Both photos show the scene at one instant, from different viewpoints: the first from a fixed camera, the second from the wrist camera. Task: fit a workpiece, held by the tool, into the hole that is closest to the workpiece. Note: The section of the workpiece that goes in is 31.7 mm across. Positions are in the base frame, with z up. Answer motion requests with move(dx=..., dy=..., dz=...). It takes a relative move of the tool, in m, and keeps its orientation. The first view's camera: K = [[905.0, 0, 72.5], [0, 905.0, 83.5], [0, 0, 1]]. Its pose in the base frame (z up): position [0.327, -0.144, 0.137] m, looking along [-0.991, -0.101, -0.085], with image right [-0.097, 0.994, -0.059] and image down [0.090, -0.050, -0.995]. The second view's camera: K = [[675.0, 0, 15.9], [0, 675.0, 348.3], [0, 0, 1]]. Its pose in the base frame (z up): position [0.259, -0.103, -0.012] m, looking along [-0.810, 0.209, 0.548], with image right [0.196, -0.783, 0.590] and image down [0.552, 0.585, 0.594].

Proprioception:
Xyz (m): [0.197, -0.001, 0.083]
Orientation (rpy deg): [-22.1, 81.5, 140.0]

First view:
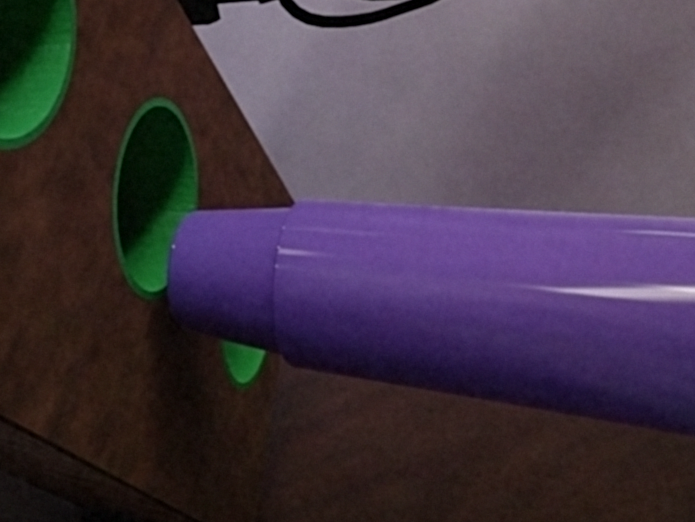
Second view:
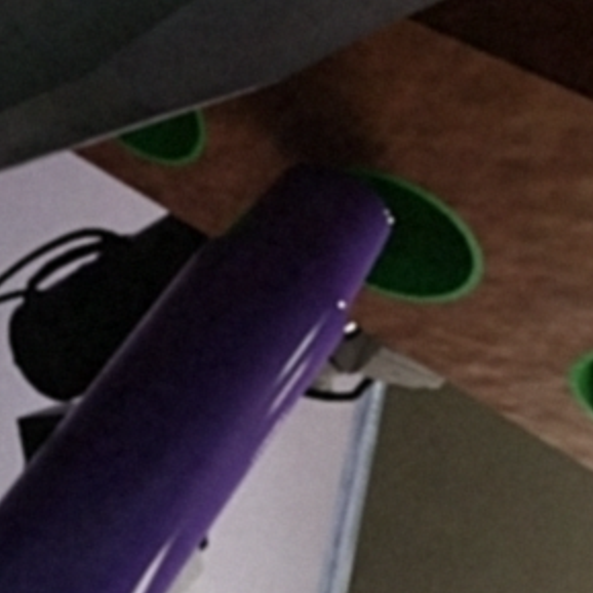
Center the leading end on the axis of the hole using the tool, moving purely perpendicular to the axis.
move(dx=0.002, dy=-0.001, dz=0.015)
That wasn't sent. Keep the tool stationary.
move(dx=0.000, dy=0.000, dz=0.000)
